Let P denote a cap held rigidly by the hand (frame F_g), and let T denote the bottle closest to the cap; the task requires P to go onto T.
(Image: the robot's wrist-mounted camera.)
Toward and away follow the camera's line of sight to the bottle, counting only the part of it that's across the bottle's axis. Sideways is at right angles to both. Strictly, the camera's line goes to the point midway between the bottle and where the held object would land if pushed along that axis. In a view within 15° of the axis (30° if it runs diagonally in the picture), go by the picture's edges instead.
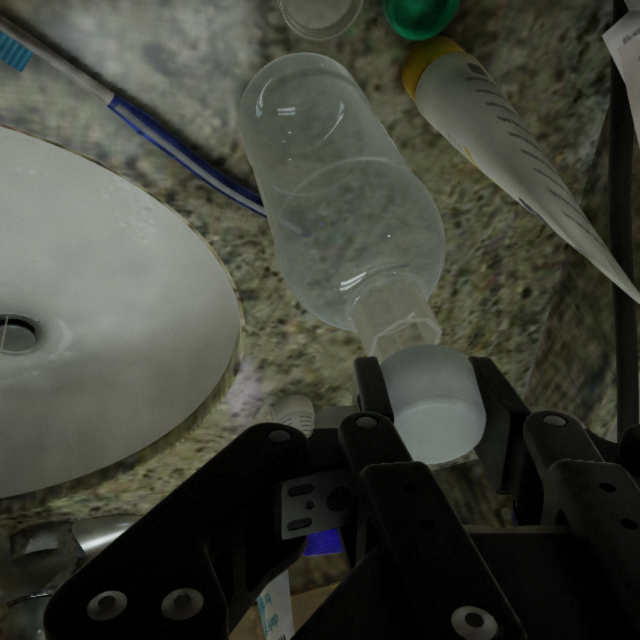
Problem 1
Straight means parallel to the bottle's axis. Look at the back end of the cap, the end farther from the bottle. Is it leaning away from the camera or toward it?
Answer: Toward it
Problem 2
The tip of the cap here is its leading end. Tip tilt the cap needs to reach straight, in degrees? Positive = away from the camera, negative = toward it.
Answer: -9.5°
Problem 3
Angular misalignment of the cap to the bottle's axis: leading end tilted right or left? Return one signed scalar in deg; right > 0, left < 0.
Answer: 8.8
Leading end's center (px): (422, 381)
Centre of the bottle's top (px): (405, 345)
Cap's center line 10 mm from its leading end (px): (428, 408)
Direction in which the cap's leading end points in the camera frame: [-0.02, -0.64, 0.77]
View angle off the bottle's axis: 52.2 degrees
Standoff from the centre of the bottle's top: 14.6 mm
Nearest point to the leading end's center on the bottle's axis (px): (421, 382)
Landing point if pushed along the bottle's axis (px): (406, 344)
